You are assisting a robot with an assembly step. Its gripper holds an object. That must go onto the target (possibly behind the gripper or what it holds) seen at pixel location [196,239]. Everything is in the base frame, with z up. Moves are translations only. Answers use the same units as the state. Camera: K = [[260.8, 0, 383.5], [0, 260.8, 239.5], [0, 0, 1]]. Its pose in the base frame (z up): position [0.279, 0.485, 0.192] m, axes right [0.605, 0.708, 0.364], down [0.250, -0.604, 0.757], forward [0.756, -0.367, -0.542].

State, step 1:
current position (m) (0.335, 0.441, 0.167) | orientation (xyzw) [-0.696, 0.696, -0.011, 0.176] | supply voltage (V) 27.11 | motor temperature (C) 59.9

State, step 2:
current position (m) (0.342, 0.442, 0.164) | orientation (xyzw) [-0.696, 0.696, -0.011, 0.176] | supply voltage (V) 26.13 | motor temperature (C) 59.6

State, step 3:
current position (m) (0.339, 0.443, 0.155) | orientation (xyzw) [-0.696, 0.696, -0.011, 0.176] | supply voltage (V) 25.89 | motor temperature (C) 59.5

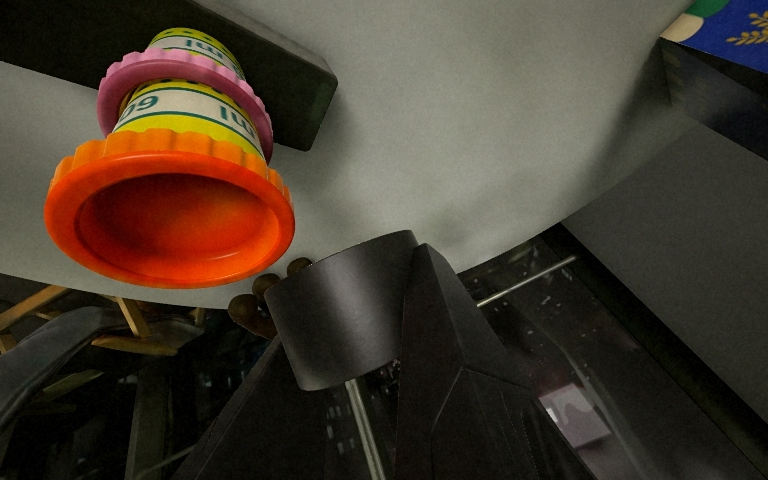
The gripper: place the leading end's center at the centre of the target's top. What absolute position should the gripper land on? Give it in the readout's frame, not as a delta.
(0.307, 0.426, 0.143)
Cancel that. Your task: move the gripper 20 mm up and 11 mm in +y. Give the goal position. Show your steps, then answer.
Now at (0.339, 0.443, 0.155)
Move by (0.000, 0.011, 0.020)
x: 0.339 + 0.000 = 0.339
y: 0.443 + 0.011 = 0.454
z: 0.155 + 0.020 = 0.175
So: (0.339, 0.454, 0.175)
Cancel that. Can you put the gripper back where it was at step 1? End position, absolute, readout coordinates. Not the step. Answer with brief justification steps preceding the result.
Now at (0.339, 0.443, 0.155)
Move by (-0.004, -0.002, 0.012)
x: 0.339 - 0.004 = 0.335
y: 0.443 - 0.002 = 0.441
z: 0.155 + 0.012 = 0.167
So: (0.335, 0.441, 0.167)
